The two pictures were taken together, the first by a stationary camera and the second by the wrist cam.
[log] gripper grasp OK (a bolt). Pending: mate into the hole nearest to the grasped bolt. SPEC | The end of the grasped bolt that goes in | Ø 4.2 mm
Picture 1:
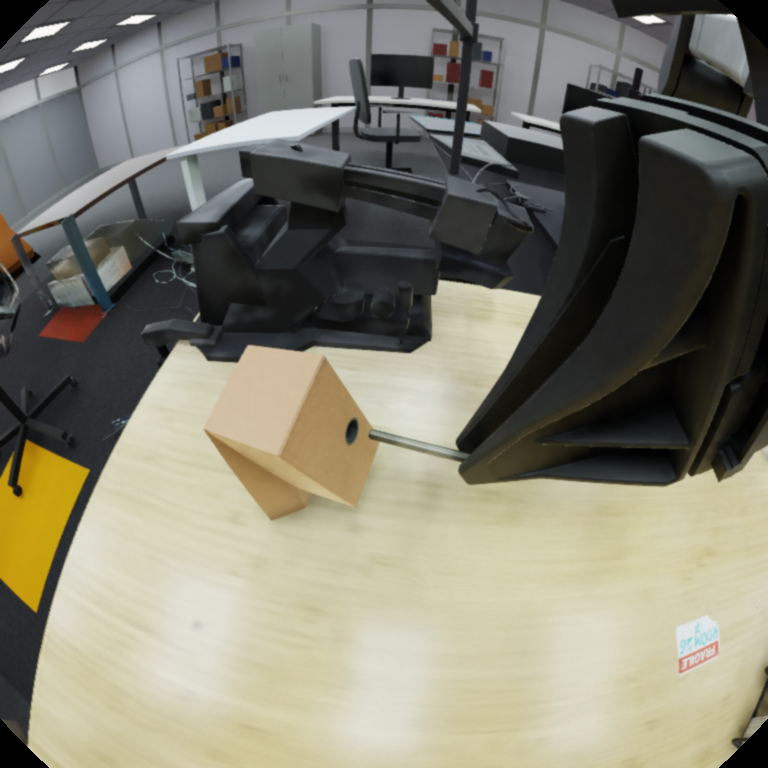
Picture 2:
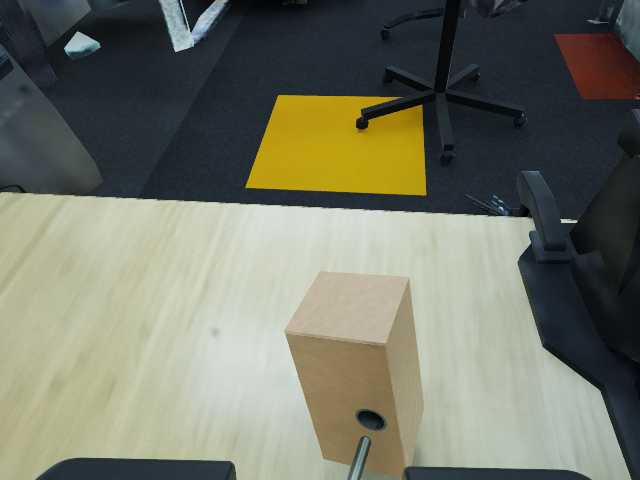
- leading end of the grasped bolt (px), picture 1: (369, 433)
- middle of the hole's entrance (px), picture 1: (352, 431)
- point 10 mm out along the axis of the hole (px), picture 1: (374, 436)
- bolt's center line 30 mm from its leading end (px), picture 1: (441, 452)
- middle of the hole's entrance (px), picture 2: (370, 420)
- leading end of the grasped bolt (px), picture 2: (366, 438)
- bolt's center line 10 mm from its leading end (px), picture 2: (358, 464)
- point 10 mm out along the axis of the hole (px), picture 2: (363, 443)
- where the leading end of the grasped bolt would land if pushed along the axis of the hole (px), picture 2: (372, 419)
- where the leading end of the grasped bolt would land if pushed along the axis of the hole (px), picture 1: (352, 429)
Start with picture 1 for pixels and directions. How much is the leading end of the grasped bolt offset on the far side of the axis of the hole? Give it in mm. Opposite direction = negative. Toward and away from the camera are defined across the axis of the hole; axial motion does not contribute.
-0.2
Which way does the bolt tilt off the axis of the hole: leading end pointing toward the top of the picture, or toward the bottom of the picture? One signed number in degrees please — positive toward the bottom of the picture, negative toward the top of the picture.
-2
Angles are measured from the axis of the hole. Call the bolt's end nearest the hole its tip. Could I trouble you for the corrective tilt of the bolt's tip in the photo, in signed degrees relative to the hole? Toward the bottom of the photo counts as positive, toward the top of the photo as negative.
+2°
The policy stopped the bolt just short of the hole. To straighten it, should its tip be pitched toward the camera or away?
Its tip should be pitched away from the camera.
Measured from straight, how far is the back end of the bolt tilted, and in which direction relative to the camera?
4°, away from the camera
